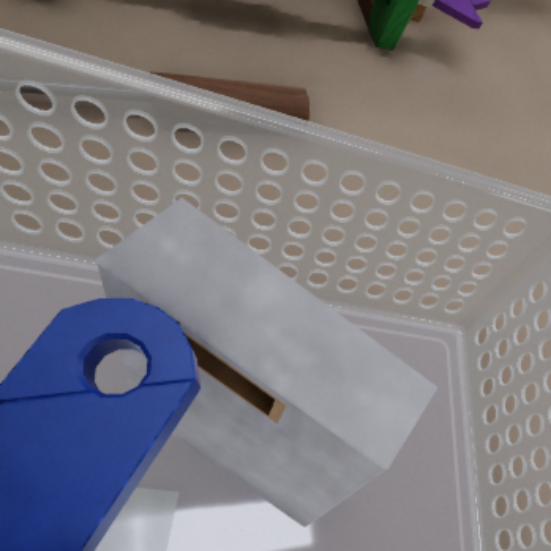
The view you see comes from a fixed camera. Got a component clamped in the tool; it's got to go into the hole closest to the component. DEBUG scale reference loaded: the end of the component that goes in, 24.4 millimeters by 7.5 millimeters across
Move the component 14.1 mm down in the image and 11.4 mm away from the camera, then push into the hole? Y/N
No. Swing the component's back end 9° up in the image and 10° toward the camera, pivoting on its leading end. Then make that move, and slide it straight in.
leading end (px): [164, 315]
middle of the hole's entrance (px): [218, 370]
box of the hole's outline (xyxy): [164, 319, 275, 415]
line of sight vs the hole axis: 70°
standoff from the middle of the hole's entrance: 3.4 mm
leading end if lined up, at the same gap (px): [207, 381]
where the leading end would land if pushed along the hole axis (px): [177, 303]
